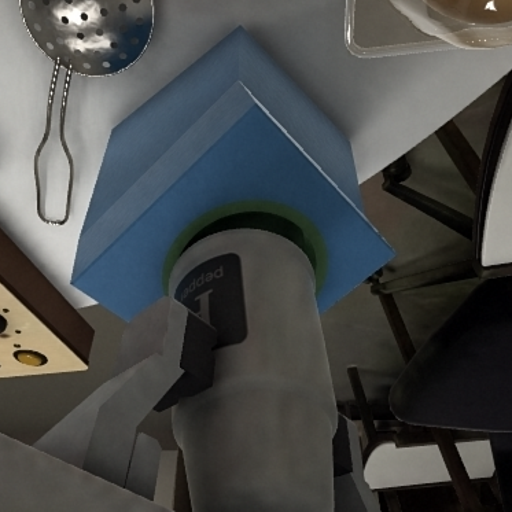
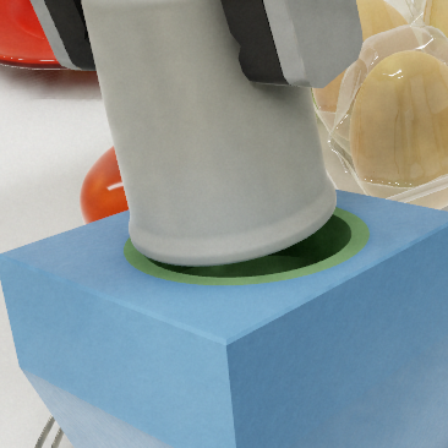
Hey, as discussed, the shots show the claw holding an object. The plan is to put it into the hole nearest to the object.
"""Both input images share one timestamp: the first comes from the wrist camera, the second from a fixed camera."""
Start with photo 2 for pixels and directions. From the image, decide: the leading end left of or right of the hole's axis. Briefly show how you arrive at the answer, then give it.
Leading end at (234, 216), hole at (247, 236)
Gap along the axis ≈ 5.1 mm
Pushed straight in, it lands at (236, 238)
Its miss has a component of 11.4 px left
Scale that way ≈ 4.49 px/mm
Offset = 11.4 / 4.49 = 2.5 mm
Final answer: Left
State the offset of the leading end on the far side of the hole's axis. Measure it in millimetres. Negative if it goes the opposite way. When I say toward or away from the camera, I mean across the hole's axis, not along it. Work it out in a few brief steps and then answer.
Photo 2: leading end at (234, 216), hole at (247, 236)
Photo 1: leading end at (241, 286), hole at (246, 275)
Let g be the gap along the axis, d the offset away from photo 2's camera, and s the offset to the right in photo 2
s ≈ -2.5 mm
In photo 2 it looks 4.6 mm out along the axis: 0.94 g + 0.34 d = 4.6
In photo 1 it looks 2.8 mm out along the axis: 0.59 g - 0.77 d + 0.24 s = 2.8
Solving: g = 5.1 mm, d = -0.5 mm
Final answer: -0.5
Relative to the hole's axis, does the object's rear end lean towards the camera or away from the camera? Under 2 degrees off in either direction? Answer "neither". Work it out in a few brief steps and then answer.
Leading end at (234, 216)
30 mm back along its center line: (205, 82)
If it were straight, that would be at (221, 77)
The difference has a component of 2.5 px towards the camera
At about 0.81 px/mm, that's 2.5 / 0.81 = 3.1 mm
Its rear end leans asin(3.1 / 30) = 6° that way, so its leading end points away from the camera
Final answer: Towards
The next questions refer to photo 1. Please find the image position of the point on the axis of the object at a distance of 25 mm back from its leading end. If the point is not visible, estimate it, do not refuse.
(247, 347)
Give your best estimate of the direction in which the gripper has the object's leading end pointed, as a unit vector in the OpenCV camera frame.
[-0.02, -0.59, 0.81]
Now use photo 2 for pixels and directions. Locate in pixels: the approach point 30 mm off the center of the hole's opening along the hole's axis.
(236, 101)
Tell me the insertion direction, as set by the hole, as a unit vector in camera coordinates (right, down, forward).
[0.05, 0.91, 0.41]
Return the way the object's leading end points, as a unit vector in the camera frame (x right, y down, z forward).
[0.15, 0.85, 0.51]
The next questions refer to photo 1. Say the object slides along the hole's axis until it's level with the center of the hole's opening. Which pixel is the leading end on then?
(238, 277)
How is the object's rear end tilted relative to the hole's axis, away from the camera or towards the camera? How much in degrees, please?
4 degrees away
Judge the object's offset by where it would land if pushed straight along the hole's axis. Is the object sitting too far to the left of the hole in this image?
Yes
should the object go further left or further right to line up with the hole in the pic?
further right
